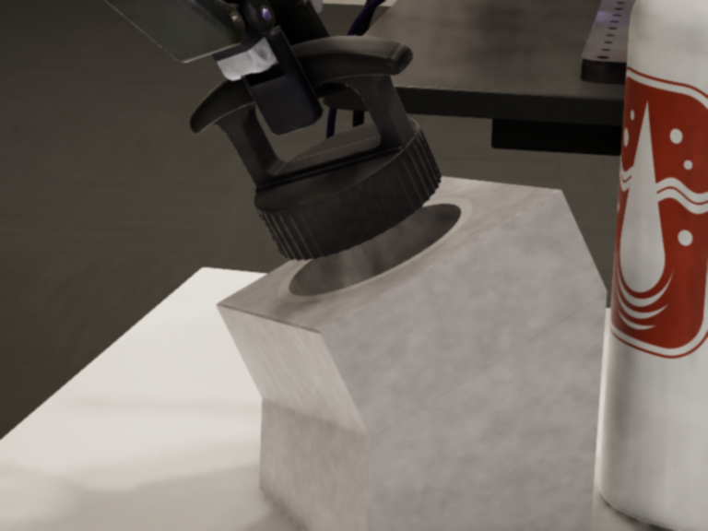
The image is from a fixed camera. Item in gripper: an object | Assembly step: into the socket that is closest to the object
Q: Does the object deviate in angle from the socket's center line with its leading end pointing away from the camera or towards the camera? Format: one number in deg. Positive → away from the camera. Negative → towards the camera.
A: 4

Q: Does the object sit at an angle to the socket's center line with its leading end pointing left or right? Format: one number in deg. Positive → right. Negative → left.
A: 1

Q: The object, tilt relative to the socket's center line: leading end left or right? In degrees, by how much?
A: 1° right
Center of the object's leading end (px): [360, 213]
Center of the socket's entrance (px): [374, 249]
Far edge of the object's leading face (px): [348, 188]
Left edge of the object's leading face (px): [280, 253]
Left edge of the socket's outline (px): [288, 289]
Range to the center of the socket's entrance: 95.4 cm
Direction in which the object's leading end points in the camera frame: [0.43, 0.84, 0.33]
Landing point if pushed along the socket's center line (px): [377, 248]
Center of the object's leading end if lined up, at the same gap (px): [357, 213]
